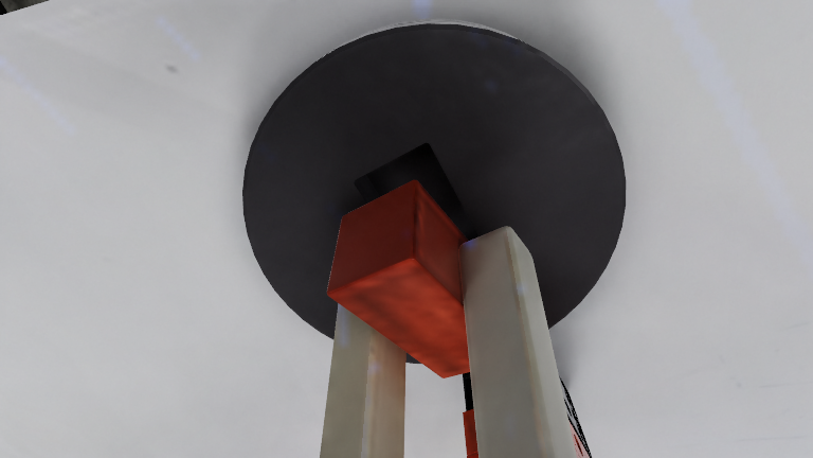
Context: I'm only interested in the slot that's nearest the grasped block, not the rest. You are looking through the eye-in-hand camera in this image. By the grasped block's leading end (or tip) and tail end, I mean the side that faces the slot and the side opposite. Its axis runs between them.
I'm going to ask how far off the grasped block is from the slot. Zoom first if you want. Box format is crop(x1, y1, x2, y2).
crop(240, 50, 560, 370)
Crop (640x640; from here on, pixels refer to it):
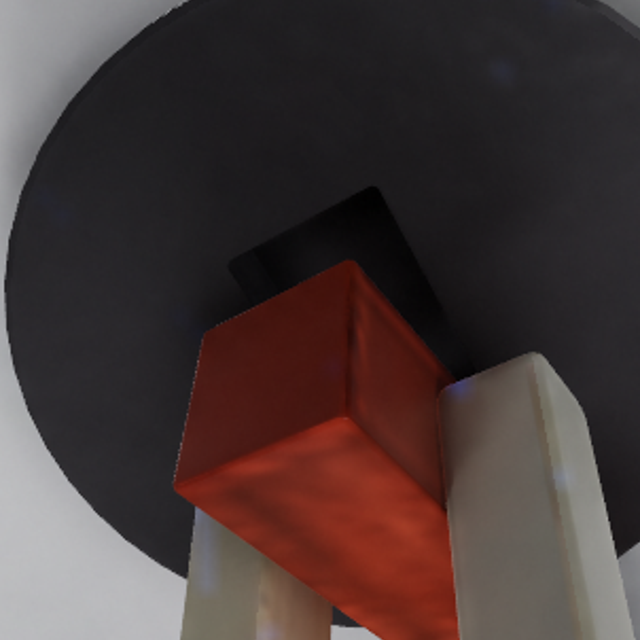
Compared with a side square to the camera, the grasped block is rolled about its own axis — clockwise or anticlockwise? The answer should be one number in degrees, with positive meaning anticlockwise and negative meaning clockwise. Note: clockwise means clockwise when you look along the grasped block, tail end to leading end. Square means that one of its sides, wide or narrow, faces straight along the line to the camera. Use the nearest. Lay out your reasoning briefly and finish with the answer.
Across its leading end, its midline runs from (312, 434) to (455, 376)
Square to the camera, that would run from (297, 406) to (465, 406)
So it's rolled about 32° anticlockwise
Answer: 32
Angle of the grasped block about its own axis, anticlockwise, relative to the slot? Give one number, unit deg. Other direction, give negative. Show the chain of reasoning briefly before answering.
Across its leading end, its midline runs from (312, 434) to (455, 376)
Matched to the slot, that would run from (308, 430) to (459, 381)
So it's rolled about 5° anticlockwise
Answer: 5
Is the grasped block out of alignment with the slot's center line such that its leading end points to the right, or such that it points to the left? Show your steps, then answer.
Leading end at (381, 406)
20 mm back along its center line: (381, 508)
If it were straight, that would be at (383, 480)
The difference has a component of 3.6 px to the left
At about 6.7 px/mm, that's 3.6 / 6.7 = 0.5 mm
Its tail end leans asin(0.5 / 20) = 1° that way, so its leading end points to the right
Answer: Right
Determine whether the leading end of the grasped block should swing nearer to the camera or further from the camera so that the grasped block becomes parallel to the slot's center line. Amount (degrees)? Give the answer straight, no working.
Further, 17°
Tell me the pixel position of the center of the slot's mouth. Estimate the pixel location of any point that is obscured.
(381, 364)
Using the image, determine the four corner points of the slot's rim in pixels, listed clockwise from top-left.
(223, 262), (375, 183), (521, 455), (385, 509)
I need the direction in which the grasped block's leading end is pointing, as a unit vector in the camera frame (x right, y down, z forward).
[0.04, -0.73, 0.68]
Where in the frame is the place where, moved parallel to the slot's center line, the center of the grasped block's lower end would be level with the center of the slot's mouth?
(379, 364)
